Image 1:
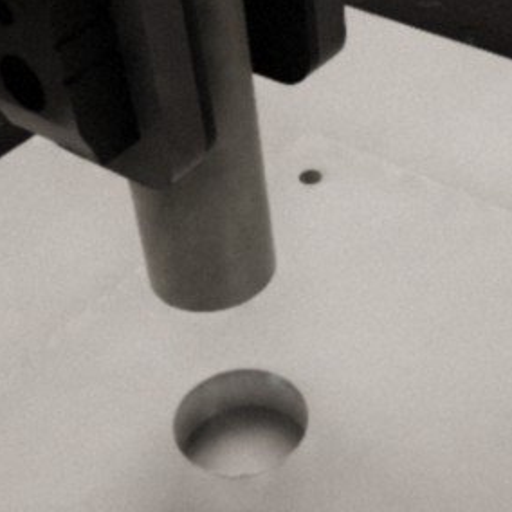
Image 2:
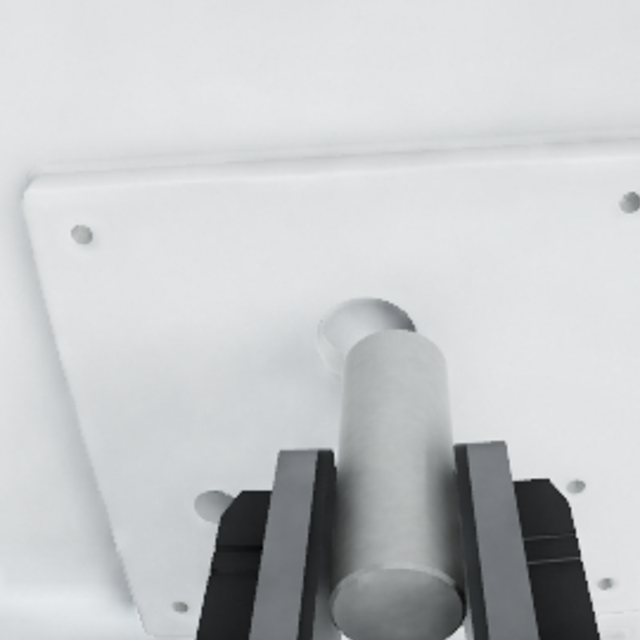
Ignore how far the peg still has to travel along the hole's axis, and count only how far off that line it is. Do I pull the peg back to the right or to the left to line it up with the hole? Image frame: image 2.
left

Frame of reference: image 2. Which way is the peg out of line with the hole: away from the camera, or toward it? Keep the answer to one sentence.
It is out of line toward the camera.

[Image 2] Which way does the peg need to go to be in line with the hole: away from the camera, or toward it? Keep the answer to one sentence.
It needs to go away from the camera.

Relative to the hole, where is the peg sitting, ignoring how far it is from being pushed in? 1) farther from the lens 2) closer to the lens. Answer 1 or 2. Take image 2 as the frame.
2
